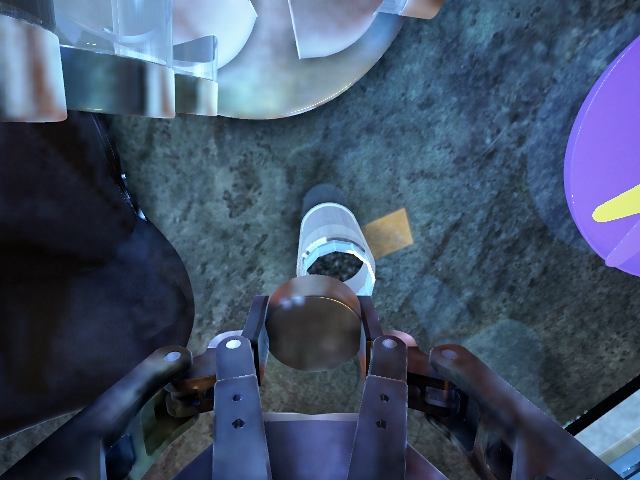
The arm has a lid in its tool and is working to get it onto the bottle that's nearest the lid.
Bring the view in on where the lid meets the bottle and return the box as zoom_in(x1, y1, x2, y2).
zoom_in(210, 210, 420, 420)
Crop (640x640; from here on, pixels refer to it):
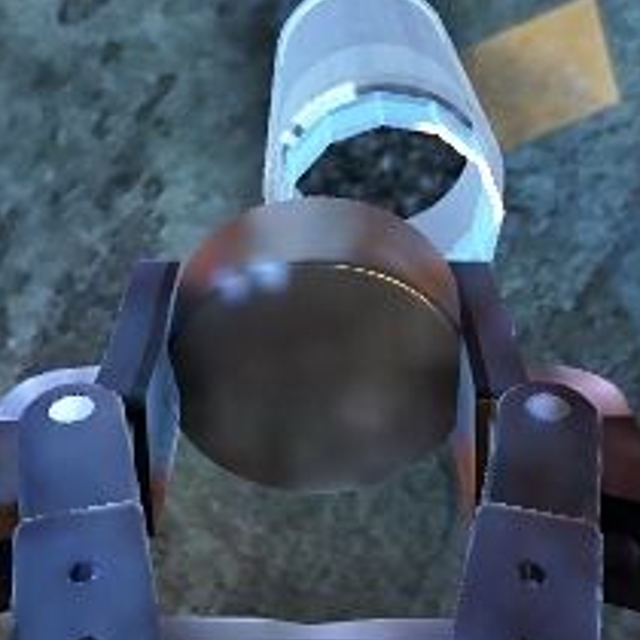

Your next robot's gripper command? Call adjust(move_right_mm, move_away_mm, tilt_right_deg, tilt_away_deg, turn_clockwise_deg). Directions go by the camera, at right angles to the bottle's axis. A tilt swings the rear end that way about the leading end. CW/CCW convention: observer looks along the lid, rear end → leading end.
adjust(12.5, -6.1, 2, -8, 0)

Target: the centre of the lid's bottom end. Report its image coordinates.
(317, 313)

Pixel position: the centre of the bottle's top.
(390, 223)

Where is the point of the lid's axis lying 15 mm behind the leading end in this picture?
(317, 383)

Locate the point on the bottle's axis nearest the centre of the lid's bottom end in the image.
(397, 270)

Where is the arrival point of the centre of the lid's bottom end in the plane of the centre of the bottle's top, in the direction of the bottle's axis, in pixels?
(317, 262)

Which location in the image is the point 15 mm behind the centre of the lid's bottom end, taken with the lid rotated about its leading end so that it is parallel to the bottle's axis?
(318, 370)
